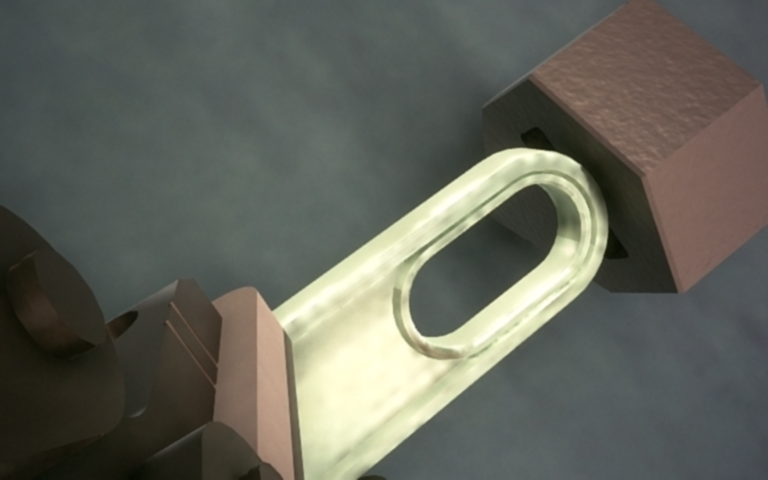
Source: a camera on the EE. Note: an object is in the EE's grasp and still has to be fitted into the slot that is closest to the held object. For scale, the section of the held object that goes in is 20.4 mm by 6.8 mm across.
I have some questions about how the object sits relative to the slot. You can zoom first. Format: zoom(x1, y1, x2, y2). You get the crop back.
zoom(250, 0, 720, 470)
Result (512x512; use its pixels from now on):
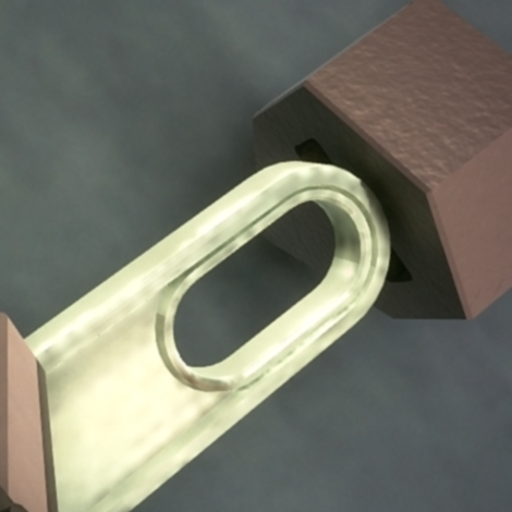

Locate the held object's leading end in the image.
[367, 201]

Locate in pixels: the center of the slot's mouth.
[352, 212]

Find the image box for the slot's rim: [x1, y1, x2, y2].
[292, 136, 415, 282]

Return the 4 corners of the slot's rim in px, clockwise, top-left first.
[292, 147], [314, 136], [415, 280], [387, 282]

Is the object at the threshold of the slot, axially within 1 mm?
yes

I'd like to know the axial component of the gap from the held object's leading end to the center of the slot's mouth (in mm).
0

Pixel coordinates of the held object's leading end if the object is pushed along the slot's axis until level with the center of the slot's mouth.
[369, 199]

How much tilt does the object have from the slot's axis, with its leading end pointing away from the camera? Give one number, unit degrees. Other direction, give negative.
2.3

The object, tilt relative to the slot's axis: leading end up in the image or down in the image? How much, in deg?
0.1° down

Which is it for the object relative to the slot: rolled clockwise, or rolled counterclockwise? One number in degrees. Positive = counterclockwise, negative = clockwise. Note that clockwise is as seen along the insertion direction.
-16.3

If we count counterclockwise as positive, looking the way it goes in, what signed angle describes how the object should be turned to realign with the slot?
16.3°

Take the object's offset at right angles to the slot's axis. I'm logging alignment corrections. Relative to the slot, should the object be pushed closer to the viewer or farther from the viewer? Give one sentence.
It should be pushed farther from the viewer.

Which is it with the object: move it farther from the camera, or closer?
Move it farther from the camera, 6 mm.
